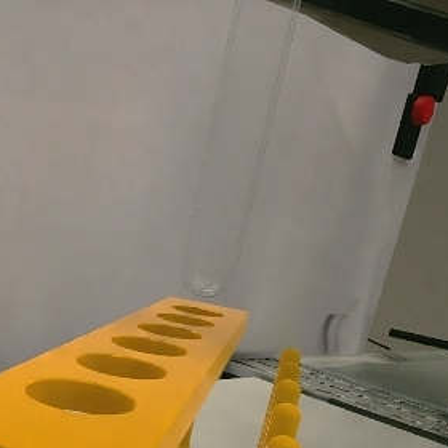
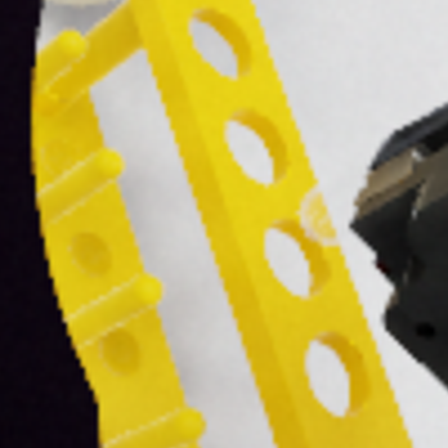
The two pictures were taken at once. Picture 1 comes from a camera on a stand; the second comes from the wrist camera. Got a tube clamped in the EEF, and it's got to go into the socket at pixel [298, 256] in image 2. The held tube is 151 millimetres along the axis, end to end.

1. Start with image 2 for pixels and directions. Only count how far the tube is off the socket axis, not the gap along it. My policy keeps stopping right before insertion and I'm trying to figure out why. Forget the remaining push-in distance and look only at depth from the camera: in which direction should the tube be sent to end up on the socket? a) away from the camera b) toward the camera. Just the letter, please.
a
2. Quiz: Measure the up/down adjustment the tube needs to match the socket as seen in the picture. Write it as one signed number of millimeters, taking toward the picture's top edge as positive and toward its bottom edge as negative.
-5 mm
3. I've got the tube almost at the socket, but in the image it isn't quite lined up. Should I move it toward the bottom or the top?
bottom
